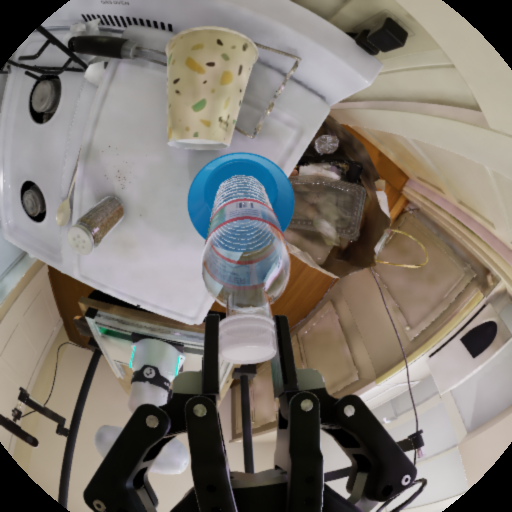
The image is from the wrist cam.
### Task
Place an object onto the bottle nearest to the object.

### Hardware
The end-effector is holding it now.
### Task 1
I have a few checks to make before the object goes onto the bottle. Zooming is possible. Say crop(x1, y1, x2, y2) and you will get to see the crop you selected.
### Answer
crop(190, 270, 310, 390)
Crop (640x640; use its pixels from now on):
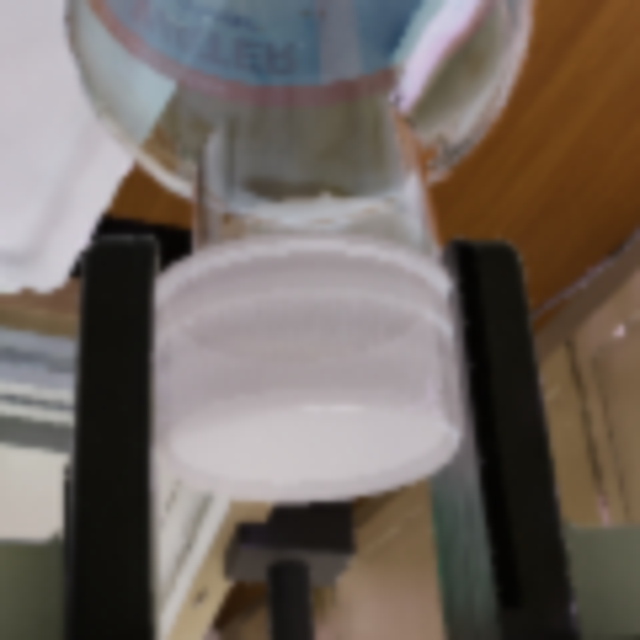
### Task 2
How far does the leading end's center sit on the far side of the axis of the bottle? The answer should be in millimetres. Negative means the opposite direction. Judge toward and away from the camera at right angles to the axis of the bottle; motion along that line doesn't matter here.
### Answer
-5.3
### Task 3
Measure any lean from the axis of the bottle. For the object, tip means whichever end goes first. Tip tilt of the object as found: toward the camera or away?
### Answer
As found, the tip is tilted 9° toward the camera.
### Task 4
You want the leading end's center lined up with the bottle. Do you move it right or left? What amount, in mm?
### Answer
1.9 mm right
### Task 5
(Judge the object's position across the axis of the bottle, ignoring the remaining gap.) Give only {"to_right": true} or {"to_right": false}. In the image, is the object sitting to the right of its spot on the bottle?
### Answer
{"to_right": false}
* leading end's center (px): [299, 308]
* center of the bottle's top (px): [318, 277]
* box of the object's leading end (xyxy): [143, 230, 454, 371]
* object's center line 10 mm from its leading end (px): [306, 408]
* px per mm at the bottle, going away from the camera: 6.1
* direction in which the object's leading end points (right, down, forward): [-0.08, -0.70, 0.71]
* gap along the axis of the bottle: 7.7 mm
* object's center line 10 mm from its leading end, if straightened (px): [304, 400]
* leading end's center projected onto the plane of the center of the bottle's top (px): [296, 245]
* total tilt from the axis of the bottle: 9°
